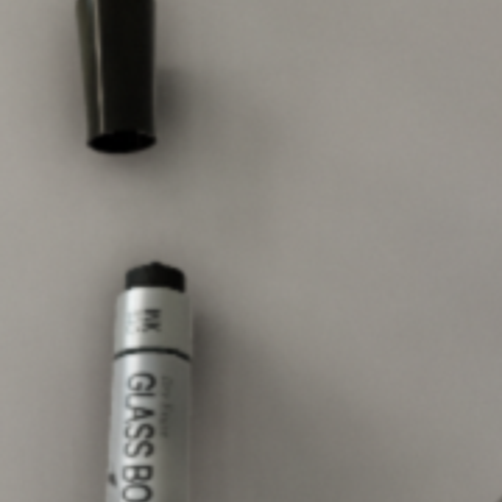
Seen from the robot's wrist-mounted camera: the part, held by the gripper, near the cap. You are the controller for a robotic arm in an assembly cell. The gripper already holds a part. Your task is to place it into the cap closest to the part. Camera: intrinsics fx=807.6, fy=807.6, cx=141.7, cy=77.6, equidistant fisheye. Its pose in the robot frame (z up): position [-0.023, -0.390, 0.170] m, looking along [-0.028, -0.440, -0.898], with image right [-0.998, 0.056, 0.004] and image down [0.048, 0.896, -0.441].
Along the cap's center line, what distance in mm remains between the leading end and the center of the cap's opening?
27.7 mm
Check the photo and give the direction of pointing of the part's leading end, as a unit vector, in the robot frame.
[-0.09, -0.97, -0.21]
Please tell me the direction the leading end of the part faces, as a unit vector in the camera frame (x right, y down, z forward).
[0.04, -0.78, 0.62]
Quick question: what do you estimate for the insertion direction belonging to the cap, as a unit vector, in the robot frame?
[0.00, -1.00, 0.03]
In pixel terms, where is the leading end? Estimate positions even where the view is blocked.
(155, 261)
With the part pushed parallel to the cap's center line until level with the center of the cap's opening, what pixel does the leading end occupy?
(148, 144)
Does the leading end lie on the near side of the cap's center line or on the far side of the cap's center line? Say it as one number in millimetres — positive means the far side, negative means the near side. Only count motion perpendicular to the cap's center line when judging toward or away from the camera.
2.4
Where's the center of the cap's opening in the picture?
(121, 142)
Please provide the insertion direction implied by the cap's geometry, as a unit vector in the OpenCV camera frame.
[-0.06, -0.91, 0.41]
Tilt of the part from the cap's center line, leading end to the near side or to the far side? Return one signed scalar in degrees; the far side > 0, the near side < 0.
14
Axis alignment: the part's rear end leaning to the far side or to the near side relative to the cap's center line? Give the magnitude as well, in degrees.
near side, 14°
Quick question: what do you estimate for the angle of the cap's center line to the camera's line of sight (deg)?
70°
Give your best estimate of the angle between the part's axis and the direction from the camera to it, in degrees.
65°
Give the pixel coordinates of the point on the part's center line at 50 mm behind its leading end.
(148, 485)
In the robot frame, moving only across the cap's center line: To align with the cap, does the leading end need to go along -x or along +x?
+x
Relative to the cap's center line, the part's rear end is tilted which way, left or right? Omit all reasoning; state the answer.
left
